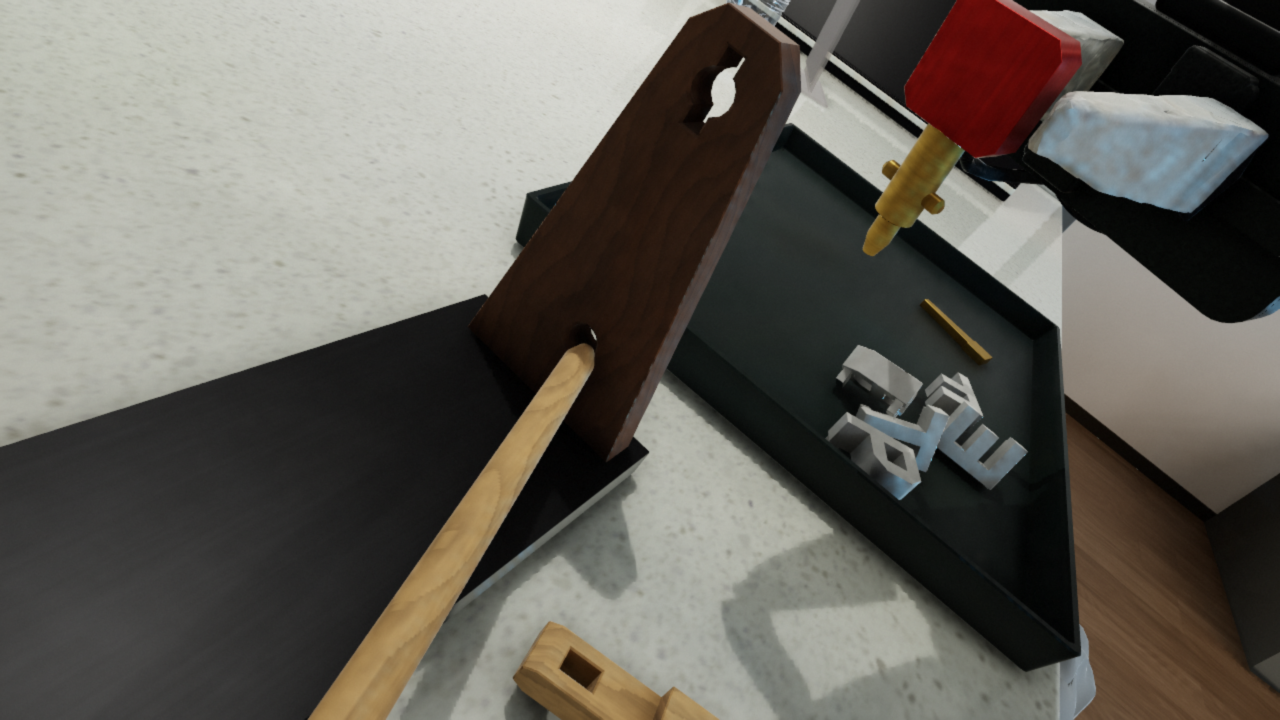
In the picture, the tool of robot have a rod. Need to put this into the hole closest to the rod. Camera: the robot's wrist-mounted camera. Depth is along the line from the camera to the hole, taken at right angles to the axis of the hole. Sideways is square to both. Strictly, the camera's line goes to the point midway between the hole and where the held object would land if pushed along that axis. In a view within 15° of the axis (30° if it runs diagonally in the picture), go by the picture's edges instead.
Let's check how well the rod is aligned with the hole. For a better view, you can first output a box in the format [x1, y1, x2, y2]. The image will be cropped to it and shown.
[500, 250, 670, 420]
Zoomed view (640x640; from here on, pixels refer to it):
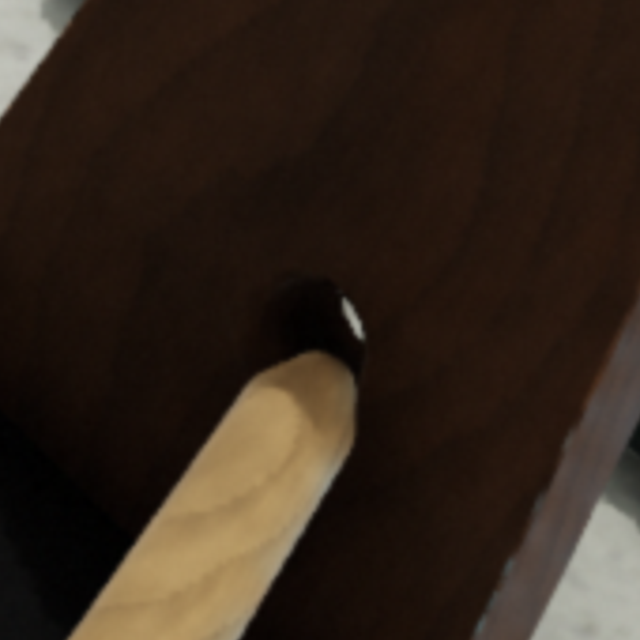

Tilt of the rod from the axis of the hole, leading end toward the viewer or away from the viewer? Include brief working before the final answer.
Leading end at (319, 385)
30 mm back along its center line: (187, 590)
If it were straight, that would be at (35, 525)
The difference has a component of 87.8 px toward the viewer
At about 12.54 px/mm, that's 87.8 / 12.54 = 7.0 mm
Its rear end leans asin(7.0 / 30) = 13° that way, so its leading end points away from the viewer
Final answer: away

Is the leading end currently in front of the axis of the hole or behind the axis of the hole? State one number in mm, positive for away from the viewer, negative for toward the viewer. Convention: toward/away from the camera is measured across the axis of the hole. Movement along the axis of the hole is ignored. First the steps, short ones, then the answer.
Leading end at (319, 385), hole at (307, 341)
Gap along the axis ≈ 3.9 mm
Pushed straight in, it lands at (350, 370)
Its miss has a component of 26.7 px toward the viewer
Scale that way ≈ 11.49 px/mm
Offset = 26.7 / 11.49 = 2.3 mm
Final answer: -2.3

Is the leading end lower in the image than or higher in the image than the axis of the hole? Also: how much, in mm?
3.1 mm lower

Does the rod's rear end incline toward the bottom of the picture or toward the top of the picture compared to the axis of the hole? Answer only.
down

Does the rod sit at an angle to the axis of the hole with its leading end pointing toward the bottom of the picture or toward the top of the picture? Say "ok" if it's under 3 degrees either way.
up
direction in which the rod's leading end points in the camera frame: [0.19, -0.40, 0.89]
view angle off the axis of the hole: 38 degrees
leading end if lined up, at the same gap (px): (275, 356)
